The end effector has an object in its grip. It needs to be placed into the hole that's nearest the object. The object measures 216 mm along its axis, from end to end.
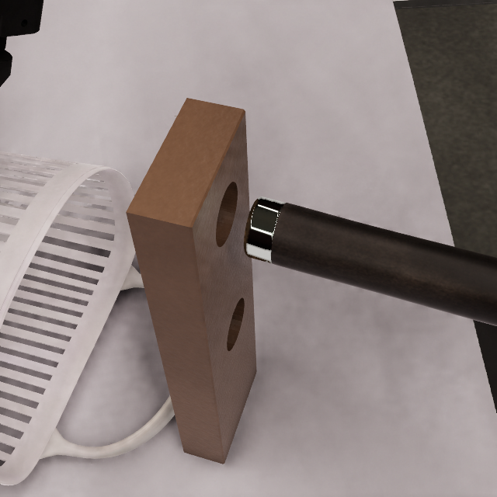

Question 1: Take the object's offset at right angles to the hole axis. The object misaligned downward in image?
Yes
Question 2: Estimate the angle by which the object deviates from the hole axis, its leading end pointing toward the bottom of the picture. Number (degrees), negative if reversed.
-1
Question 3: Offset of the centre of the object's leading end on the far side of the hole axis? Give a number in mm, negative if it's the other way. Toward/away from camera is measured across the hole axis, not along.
0.5
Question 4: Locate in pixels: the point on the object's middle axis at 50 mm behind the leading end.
(415, 266)
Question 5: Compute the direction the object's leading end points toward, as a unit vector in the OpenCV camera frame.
[-0.95, -0.24, 0.20]
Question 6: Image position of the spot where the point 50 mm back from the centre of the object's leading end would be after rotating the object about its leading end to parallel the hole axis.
(416, 264)
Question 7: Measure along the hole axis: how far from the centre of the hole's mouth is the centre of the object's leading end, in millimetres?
8.0 mm
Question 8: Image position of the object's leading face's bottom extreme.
(243, 255)
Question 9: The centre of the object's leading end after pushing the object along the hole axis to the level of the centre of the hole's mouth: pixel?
(226, 219)
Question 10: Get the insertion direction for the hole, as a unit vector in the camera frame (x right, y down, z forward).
[-0.95, -0.23, 0.21]
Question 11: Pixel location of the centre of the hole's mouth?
(227, 214)
